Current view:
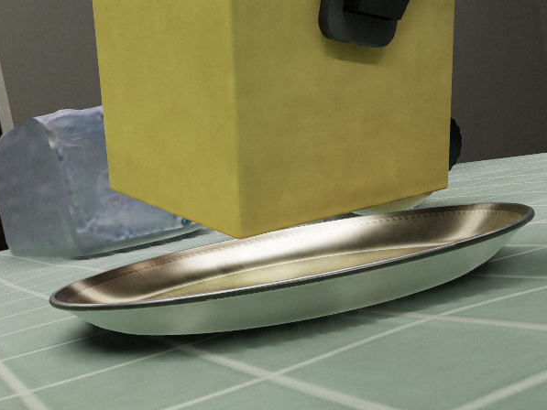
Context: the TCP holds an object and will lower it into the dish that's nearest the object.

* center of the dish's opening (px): [282, 250]
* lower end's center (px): [270, 189]
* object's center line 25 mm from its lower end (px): [268, 104]
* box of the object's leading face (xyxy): [109, 154, 449, 241]
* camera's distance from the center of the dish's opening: 24.4 cm
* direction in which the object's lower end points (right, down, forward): [0.06, 0.94, 0.32]
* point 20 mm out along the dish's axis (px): [270, 183]
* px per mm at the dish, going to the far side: 0.4
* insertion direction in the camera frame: [0.19, 0.98, 0.11]
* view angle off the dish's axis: 84°
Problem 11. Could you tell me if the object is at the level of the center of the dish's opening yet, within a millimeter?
no
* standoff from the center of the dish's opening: 1.8 cm
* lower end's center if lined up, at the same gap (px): [271, 189]
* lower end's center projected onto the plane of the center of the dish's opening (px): [281, 249]
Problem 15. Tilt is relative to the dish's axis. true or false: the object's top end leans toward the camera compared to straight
true
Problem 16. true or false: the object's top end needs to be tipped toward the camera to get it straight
false
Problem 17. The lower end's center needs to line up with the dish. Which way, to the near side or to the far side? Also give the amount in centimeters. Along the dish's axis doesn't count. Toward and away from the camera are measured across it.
Hard to tell from this view: somewhere between 0.6 cm to the near side and 0.6 cm to the far side. A closer look or another angle would help.
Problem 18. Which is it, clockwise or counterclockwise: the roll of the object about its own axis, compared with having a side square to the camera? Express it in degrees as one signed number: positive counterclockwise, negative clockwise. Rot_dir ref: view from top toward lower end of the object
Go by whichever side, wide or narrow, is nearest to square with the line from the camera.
36
